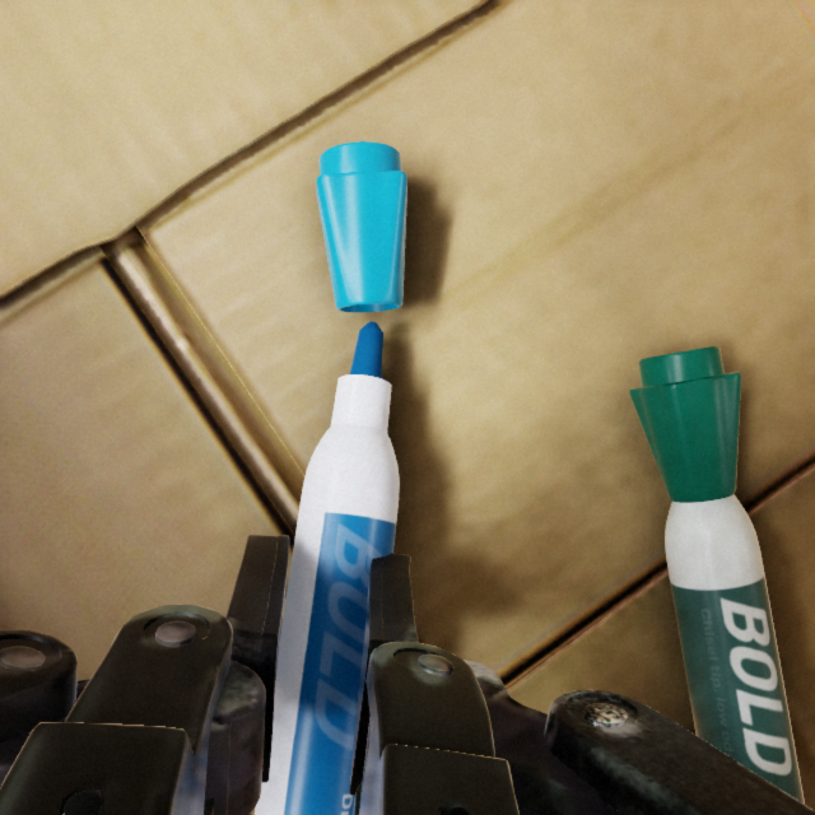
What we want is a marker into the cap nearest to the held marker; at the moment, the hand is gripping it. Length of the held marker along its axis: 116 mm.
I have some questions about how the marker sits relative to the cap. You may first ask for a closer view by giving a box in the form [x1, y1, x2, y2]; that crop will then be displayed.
[270, 270, 490, 490]
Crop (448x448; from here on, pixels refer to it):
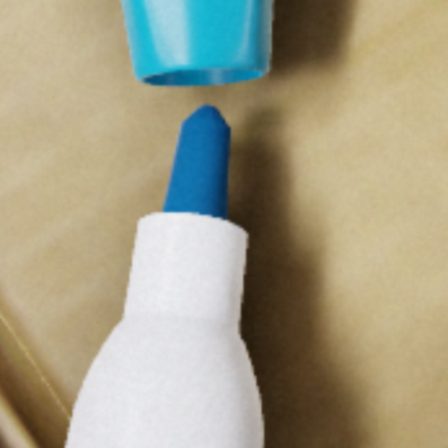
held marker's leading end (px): (208, 107)
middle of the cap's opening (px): (202, 77)
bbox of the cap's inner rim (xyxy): [143, 68, 262, 85]
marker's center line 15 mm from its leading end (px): (189, 261)
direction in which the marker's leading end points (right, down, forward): [0.11, -0.96, 0.26]
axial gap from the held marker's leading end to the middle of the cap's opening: 2.5 mm
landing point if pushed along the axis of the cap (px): (206, 81)
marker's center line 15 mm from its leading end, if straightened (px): (218, 267)

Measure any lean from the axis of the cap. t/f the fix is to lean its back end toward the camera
false

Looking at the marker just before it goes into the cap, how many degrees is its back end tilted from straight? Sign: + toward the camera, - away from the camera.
+15°

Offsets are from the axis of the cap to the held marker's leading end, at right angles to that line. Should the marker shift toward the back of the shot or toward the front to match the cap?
Toward the front

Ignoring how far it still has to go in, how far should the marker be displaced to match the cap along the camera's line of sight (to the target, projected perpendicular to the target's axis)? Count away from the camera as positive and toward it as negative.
-2.9 mm

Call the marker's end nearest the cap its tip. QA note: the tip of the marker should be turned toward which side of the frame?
Left

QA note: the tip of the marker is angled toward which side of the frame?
Right
